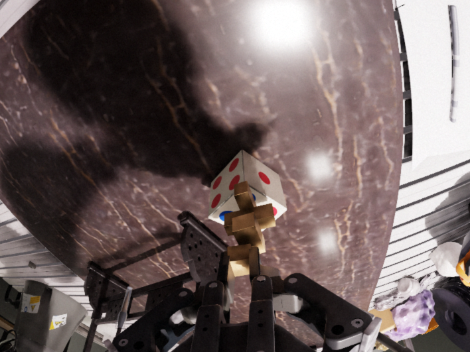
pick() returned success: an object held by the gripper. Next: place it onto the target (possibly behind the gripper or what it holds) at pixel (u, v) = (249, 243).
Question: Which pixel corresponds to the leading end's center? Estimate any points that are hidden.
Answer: (241, 252)
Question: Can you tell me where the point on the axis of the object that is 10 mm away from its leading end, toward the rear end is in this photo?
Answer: (242, 262)
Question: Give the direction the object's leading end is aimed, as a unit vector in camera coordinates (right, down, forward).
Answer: [0.03, -0.55, 0.83]
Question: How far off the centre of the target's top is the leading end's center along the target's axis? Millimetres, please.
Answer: 6 mm
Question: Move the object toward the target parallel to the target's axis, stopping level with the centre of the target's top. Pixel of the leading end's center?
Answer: (241, 246)
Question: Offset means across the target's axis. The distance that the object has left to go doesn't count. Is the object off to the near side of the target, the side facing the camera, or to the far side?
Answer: far
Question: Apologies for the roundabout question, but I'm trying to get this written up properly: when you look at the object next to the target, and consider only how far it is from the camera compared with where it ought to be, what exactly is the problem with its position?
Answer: It's too far from the camera
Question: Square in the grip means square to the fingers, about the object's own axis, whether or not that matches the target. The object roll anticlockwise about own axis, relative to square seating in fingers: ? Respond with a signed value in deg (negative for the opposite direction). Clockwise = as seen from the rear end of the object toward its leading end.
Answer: +3
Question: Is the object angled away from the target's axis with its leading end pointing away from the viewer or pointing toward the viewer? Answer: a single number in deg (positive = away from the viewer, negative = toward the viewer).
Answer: +4
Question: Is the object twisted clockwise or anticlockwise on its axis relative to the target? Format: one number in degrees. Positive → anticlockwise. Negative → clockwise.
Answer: -4
